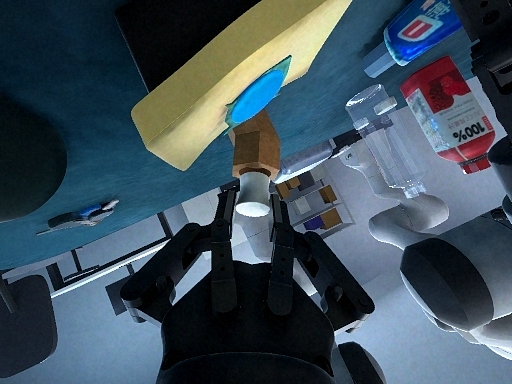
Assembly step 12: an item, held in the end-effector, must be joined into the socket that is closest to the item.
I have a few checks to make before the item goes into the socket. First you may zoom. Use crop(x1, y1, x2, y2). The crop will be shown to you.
crop(210, 130, 310, 230)
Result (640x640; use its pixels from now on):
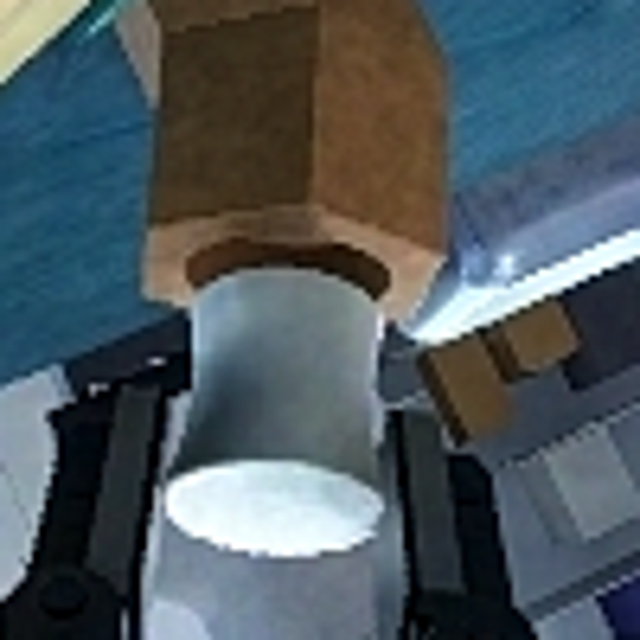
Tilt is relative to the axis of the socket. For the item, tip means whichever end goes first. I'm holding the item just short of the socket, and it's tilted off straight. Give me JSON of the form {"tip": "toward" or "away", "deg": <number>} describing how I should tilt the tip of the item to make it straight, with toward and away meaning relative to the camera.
{"tip": "toward", "deg": 10}
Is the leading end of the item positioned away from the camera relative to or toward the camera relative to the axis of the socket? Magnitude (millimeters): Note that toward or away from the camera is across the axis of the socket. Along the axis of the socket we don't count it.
Unclear from this view: somewhere between 10.0 mm toward and 1.0 mm away. A closer look or another angle would help.
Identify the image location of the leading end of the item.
(286, 321)
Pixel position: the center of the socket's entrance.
(287, 278)
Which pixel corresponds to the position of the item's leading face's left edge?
(190, 315)
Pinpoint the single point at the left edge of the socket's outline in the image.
(183, 272)
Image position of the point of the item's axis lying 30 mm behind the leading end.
(274, 507)
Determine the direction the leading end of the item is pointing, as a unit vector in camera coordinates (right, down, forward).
[0.05, -0.88, 0.48]
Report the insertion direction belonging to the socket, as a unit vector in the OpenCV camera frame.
[0.05, -0.95, 0.31]
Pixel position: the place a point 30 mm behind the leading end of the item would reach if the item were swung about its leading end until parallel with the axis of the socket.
(276, 519)
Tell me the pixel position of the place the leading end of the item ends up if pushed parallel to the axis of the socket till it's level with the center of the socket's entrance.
(290, 264)
